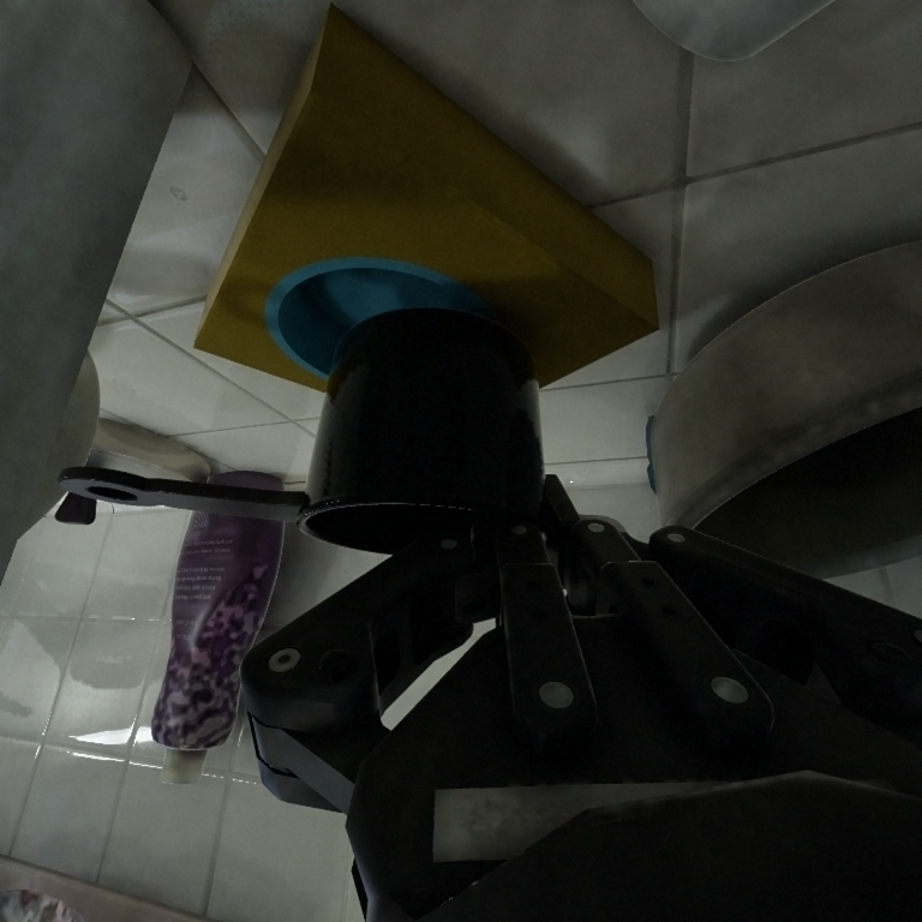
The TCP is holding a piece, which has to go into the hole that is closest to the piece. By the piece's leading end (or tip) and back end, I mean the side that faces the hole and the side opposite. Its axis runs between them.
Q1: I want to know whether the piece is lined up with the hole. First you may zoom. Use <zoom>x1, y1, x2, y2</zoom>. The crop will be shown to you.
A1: <zoom>180, 180, 710, 710</zoom>
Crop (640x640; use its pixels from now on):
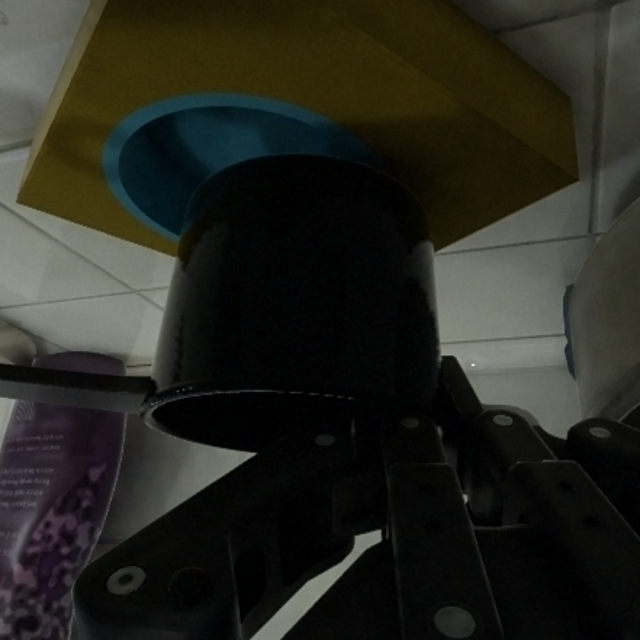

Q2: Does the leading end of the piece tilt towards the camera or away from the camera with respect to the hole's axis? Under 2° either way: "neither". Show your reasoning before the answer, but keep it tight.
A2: Leading end at (310,225)
50 mm back along its center line: (298,388)
If it were straight, that would be at (297,389)
The difference has a component of 0.7 px towards the camera
At about 1.04 px/mm, that's 0.7 / 1.04 = 0.7 mm
Its back end leans asin(0.7 / 50) = 1° that way, so its leading end points away from the camera
So: neither

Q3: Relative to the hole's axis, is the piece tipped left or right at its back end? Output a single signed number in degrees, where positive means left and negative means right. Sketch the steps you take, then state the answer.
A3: Leading end at (310,225)
50 mm back along its center line: (298,388)
If it were straight, that would be at (297,389)
The difference has a component of 1.1 px right
At about 3.79 px/mm, that's 1.1 / 3.79 = 0.3 mm
Its back end leans asin(0.3 / 50) = 0° that way
So: 0
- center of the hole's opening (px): (252,197)
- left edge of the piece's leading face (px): (191,211)
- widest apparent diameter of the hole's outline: 264 px
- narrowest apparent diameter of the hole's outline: 146 px
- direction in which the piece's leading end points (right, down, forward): [0.04, -0.93, 0.36]
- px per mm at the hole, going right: 3.4
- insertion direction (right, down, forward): [0.05, -0.94, 0.35]
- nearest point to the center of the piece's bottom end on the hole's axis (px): (249,219)
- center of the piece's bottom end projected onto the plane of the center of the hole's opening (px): (312,203)
